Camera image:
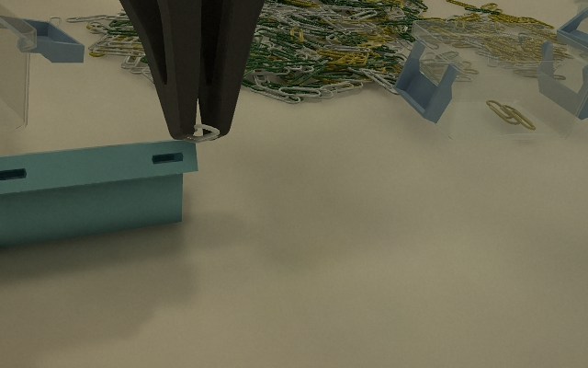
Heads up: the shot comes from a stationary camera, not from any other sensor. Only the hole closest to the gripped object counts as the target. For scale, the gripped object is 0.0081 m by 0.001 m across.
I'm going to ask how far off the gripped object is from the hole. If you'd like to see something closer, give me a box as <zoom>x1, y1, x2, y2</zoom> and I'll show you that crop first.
<zoom>140, 80, 240, 180</zoom>
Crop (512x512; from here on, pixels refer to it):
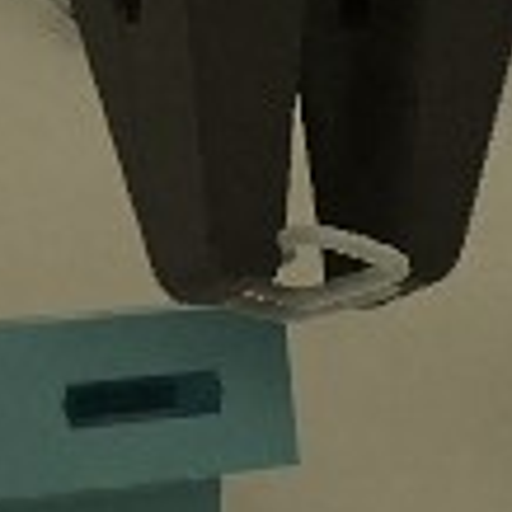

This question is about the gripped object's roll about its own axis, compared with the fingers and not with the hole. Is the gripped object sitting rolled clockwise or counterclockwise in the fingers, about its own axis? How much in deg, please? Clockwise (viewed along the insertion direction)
18° clockwise

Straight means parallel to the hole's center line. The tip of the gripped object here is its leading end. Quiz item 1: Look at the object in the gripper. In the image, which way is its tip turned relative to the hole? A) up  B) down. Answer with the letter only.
B

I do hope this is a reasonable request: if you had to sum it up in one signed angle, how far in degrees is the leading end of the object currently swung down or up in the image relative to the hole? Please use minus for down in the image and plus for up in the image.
-5°

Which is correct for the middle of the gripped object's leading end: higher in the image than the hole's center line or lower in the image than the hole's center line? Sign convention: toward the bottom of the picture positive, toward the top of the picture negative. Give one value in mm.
-5.9

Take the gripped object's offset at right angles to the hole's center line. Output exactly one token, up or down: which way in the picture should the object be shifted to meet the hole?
down

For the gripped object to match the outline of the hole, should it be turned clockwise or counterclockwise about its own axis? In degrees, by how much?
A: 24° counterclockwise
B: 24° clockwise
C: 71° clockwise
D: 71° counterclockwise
A

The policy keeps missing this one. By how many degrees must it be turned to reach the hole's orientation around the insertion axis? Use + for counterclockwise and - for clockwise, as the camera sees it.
24°
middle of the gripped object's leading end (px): (228, 300)
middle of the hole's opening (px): (143, 399)
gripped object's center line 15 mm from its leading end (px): (299, 276)
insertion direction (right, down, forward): [-0.42, -0.06, 0.91]
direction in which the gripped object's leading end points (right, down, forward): [-0.41, 0.03, 0.91]
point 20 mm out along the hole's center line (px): (235, 408)

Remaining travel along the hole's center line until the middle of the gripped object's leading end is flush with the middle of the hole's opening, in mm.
Unclear from nearly end-on: roughly 0 to 14 mm. A look from the side would settle it.
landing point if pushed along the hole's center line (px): (222, 300)
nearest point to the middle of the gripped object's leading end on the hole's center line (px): (148, 399)
